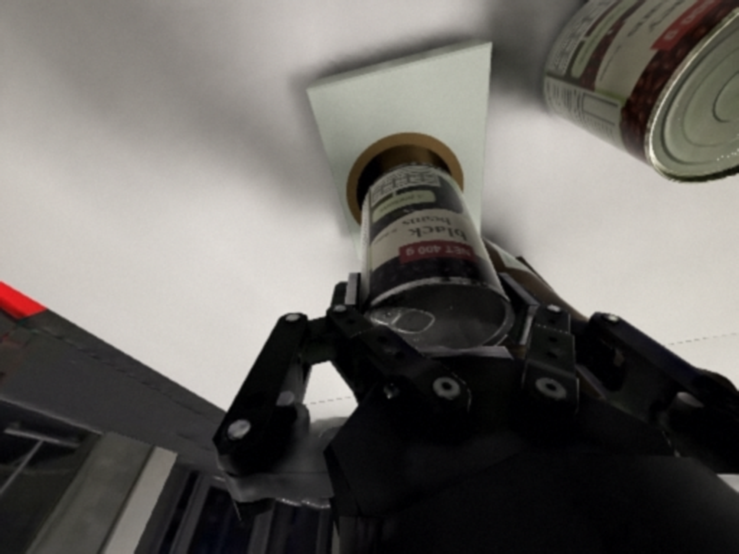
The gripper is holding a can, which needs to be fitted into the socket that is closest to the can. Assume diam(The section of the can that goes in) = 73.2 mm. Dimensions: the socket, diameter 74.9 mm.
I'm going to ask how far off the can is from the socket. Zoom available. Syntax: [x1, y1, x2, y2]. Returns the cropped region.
[250, 30, 600, 380]
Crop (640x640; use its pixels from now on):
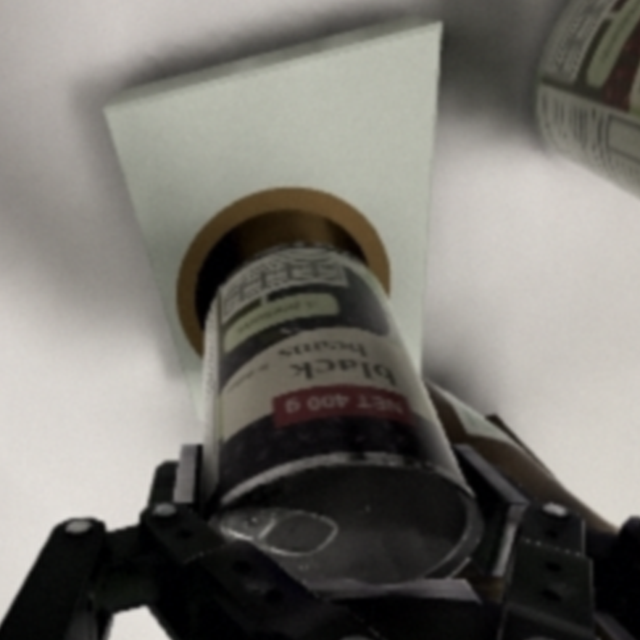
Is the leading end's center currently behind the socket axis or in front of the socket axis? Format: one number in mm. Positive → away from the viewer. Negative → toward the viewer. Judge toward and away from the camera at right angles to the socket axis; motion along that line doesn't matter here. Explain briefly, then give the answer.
Leading end at [294, 327], socket at [281, 301]
Gap along the axis ≈ 16.4 mm
Pushed straight in, it lands at [291, 308]
Its miss has a component of 8.5 px away from the viewer
Scale that way ≈ 2.13 px/mm
Offset = 8.5 / 2.13 = 4.0 mm
Final answer: +4.0
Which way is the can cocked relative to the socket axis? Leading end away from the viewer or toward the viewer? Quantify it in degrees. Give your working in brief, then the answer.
If it were straight, the can would be seen about 30° from end-on
It's seen about 35° from end-on
Its rear end leans 35 - 30 = 5° away from the viewer, so its leading end points toward the viewer
Final answer: Toward, 5°
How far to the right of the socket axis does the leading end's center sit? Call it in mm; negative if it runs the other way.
+3.3
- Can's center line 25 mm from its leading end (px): [301, 365]
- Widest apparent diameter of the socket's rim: 179 px
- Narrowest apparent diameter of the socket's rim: 162 px
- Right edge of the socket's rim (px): [371, 282]
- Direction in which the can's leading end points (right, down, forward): [-0.01, -0.73, 0.68]
